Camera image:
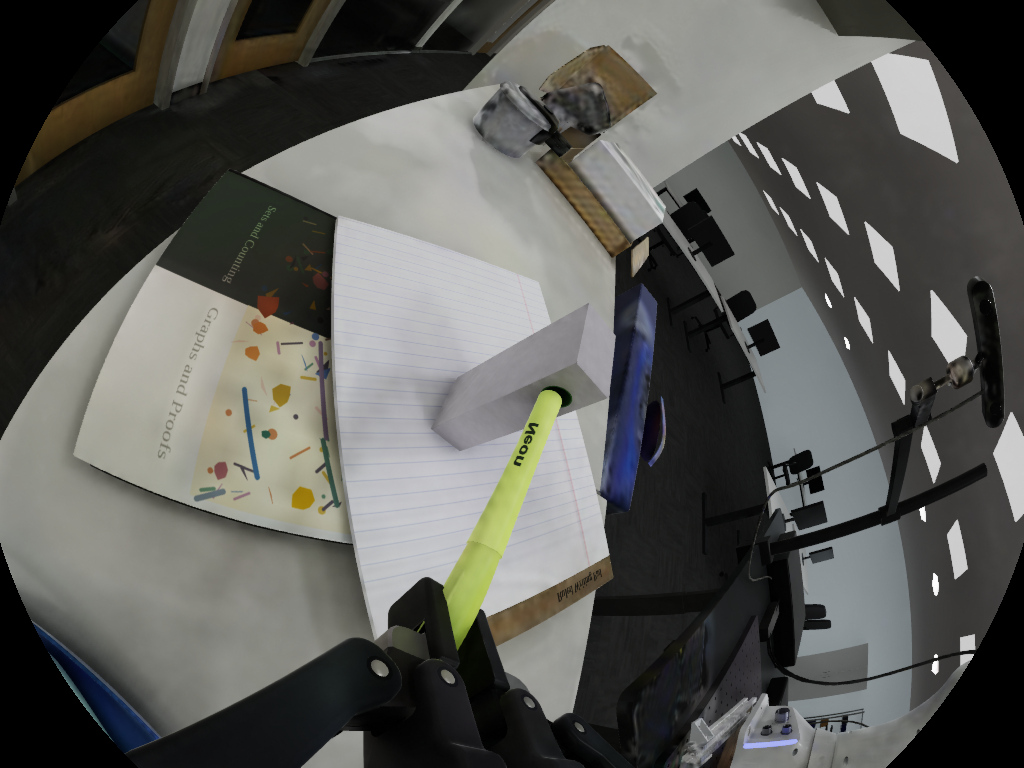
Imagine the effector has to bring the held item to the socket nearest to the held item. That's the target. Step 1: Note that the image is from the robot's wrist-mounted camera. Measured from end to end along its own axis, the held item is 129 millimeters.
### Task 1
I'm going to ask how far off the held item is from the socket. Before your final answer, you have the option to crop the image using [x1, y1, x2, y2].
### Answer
[460, 360, 600, 500]
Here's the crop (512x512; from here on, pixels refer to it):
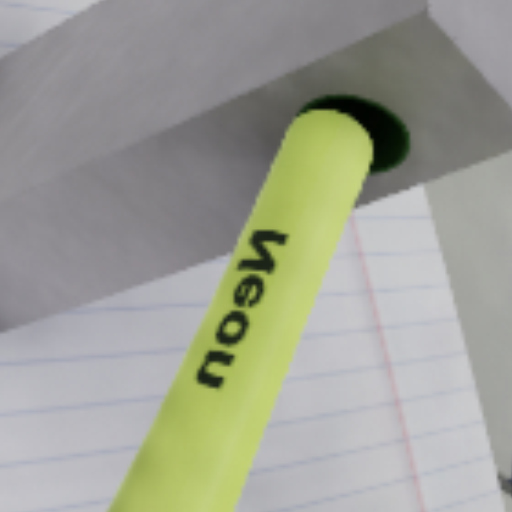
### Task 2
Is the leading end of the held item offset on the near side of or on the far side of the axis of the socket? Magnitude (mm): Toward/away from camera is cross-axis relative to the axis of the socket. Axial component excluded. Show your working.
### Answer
Leading end at [335, 133], socket at [352, 135]
Gap along the axis ≈ 2.1 mm
Pushed straight in, it lands at [338, 121]
Its miss has a component of 10.4 px to the near side
Scale that way ≈ 5.31 px/mm
Offset = 10.4 / 5.31 = 2.0 mm
=> near side, 2.0 mm
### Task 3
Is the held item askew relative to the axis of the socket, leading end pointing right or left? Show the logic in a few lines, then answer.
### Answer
Leading end at [335, 133]
50 mm back along its center line: [185, 469]
If it were straight, that would be at [234, 488]
The difference has a component of 52.7 px left
At about 9.81 px/mm, that's 52.7 / 9.81 = 5.4 mm
Its rear end leans asin(5.4 / 50) = 6° that way, so its leading end points right
=> right
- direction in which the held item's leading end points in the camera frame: [0.37, -0.66, 0.65]
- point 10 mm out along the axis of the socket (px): [336, 195]
